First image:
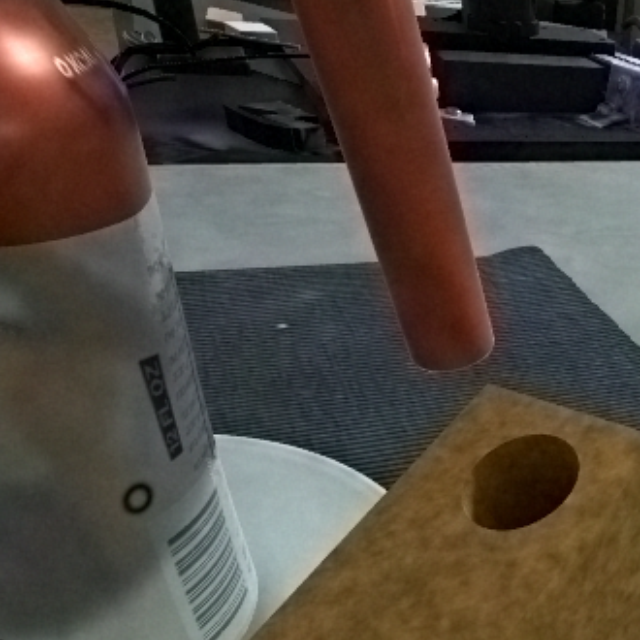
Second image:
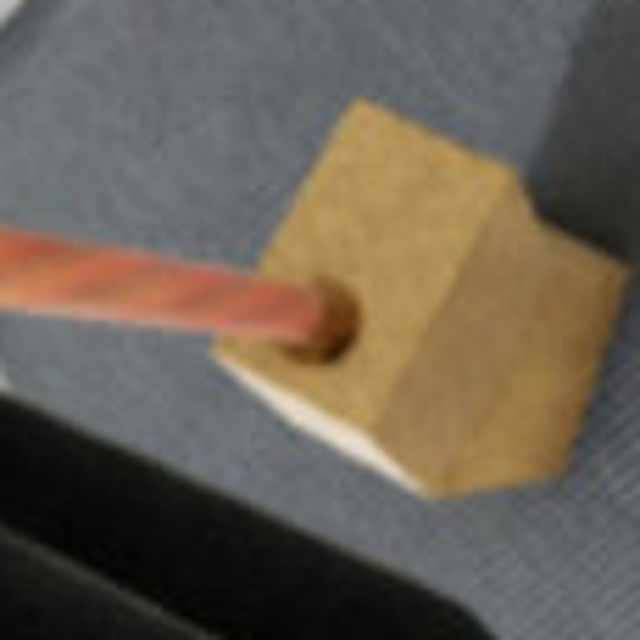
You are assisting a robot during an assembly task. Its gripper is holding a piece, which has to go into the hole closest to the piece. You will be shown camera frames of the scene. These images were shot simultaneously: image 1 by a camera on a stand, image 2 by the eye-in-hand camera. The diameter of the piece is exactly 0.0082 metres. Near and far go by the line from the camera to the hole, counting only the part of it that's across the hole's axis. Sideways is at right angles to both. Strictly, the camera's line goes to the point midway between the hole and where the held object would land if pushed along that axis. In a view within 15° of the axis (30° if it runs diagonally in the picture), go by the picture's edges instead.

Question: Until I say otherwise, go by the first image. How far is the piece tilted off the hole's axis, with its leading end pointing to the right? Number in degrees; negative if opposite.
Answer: -13

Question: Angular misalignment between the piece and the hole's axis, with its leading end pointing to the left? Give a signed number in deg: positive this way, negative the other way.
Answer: 13

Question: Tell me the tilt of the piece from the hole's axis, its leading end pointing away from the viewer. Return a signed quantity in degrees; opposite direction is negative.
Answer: -6

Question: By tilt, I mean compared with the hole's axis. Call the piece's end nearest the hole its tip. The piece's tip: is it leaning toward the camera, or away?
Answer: toward

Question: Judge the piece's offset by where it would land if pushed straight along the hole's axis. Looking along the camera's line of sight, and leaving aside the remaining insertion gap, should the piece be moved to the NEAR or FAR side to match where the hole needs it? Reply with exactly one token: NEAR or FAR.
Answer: NEAR

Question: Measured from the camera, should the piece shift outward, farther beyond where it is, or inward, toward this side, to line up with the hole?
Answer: Inward
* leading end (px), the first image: [453, 352]
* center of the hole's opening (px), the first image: [519, 480]
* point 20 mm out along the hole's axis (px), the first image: [436, 334]
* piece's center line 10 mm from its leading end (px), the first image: [423, 246]
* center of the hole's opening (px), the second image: [315, 320]
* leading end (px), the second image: [295, 311]
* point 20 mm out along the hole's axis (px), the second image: [281, 283]
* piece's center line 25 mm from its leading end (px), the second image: [222, 300]
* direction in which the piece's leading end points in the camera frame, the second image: [0.40, 0.12, 0.91]
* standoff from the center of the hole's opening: 16 mm
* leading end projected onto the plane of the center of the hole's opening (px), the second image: [322, 339]
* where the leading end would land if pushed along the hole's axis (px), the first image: [515, 462]

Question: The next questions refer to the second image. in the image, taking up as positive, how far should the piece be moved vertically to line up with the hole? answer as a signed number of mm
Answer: +3 mm

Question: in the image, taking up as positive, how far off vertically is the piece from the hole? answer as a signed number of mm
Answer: -3 mm

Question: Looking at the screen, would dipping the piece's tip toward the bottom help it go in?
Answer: Yes

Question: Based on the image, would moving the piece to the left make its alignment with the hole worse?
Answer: No

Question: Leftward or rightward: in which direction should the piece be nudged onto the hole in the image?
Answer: Leftward
